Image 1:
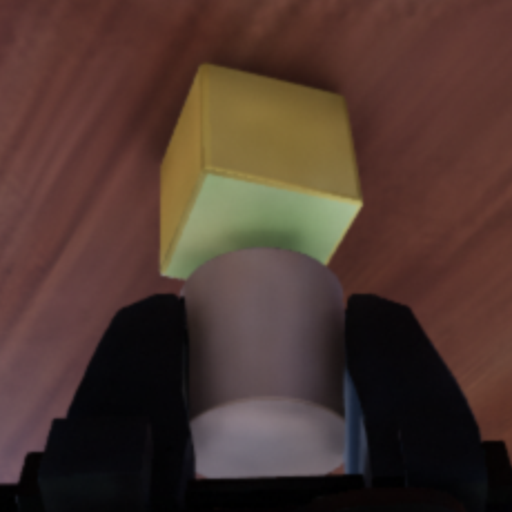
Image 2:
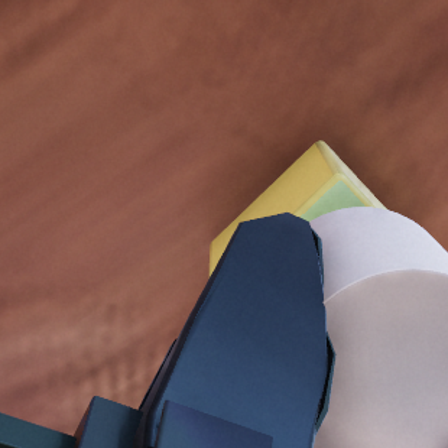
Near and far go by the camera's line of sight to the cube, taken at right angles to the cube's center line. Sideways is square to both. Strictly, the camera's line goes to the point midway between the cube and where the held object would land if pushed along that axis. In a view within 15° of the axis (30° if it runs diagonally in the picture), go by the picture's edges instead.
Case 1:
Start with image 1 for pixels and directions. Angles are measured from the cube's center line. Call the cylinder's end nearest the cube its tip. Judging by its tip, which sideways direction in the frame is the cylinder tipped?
Right
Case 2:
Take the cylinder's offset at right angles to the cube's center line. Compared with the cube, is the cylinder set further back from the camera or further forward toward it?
Further back
